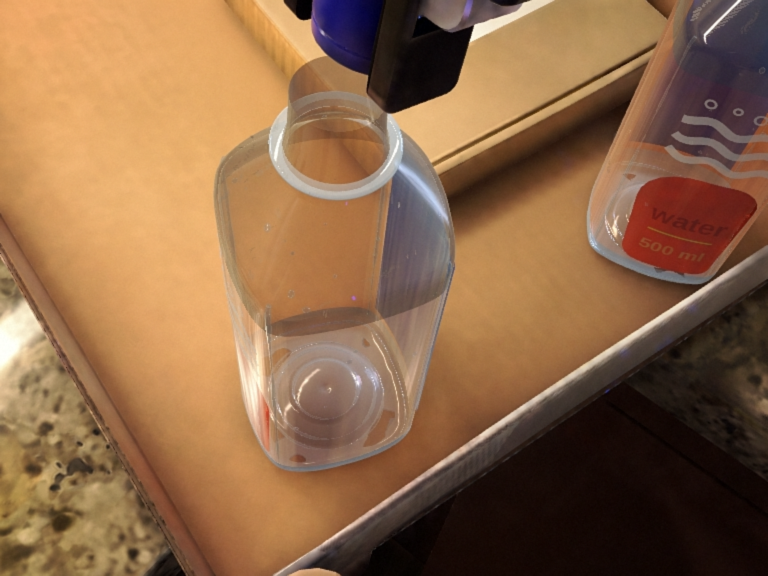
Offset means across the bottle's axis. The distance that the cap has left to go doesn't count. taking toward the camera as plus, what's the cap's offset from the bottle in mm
-10 mm

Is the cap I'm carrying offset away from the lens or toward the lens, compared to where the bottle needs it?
It's offset away from the lens.

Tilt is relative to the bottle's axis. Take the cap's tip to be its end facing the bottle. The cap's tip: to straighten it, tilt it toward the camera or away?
Away, by 11.5°.

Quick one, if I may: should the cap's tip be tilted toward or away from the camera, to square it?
Away

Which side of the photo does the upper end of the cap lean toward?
The right.

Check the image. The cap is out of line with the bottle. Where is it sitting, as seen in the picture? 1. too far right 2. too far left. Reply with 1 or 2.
1

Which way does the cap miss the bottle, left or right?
right

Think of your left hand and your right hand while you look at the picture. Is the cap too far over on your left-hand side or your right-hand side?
It's too far over on the right-hand side.
